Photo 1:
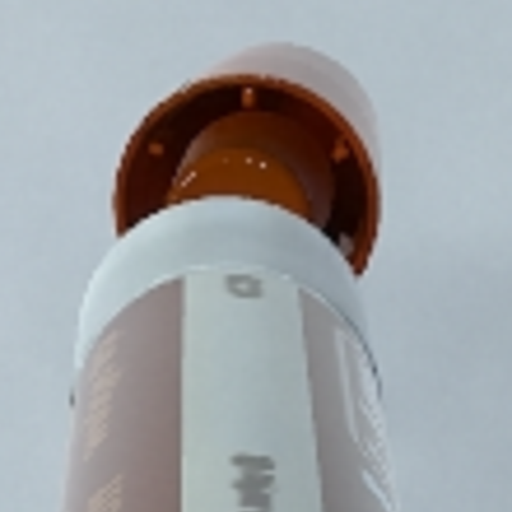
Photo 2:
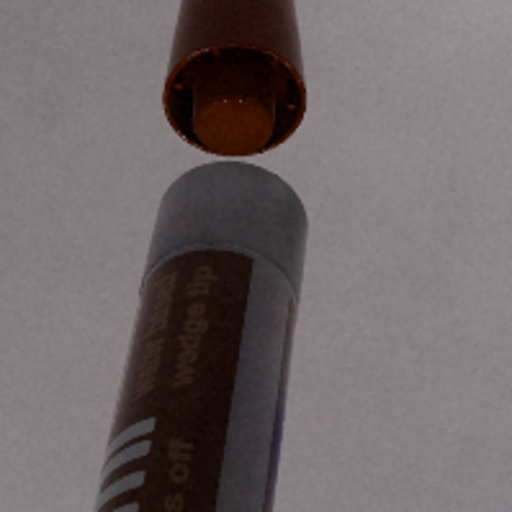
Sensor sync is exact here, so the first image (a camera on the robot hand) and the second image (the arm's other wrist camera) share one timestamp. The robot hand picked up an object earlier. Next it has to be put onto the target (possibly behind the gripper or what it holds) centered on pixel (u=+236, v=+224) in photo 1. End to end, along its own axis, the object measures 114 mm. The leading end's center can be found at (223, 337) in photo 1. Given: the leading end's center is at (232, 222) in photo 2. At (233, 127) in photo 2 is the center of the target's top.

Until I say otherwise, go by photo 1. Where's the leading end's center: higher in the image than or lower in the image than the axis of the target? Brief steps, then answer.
Leading end at (223, 337), target at (236, 224)
Gap along the axis ≈ 21.6 mm
Pushed straight on, it lands at (262, 258)
Its miss has a component of 33.5 px toward the bottom of the picture
Scale that way ≈ 14.83 px/mm
Offset = 33.5 / 14.83 = 2.3 mm
=> Lower
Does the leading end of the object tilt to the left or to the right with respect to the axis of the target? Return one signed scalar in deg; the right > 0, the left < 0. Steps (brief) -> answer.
Leading end at (223, 337)
30 mm back along its center line: (227, 491)
If it were straight, that would be at (155, 478)
The difference has a component of 71.6 px to the right
At about 19.03 px/mm, that's 71.6 / 19.03 = 3.8 mm
Its tail end leans asin(3.8 / 30) = 7° that way, so its leading end points to the left
=> -7
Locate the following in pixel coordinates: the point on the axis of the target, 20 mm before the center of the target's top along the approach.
(198, 294)
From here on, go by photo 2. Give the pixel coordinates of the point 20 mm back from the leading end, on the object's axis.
(214, 328)
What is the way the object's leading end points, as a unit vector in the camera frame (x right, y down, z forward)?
[0.15, -0.60, 0.79]
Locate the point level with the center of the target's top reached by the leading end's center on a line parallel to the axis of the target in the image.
(235, 109)
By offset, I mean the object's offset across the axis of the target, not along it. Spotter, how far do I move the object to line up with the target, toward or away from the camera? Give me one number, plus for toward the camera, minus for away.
-2.8 mm
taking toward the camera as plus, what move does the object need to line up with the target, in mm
-2.8 mm
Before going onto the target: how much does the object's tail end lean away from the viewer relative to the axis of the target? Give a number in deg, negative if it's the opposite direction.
-6
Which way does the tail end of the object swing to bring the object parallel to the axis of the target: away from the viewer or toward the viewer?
Away
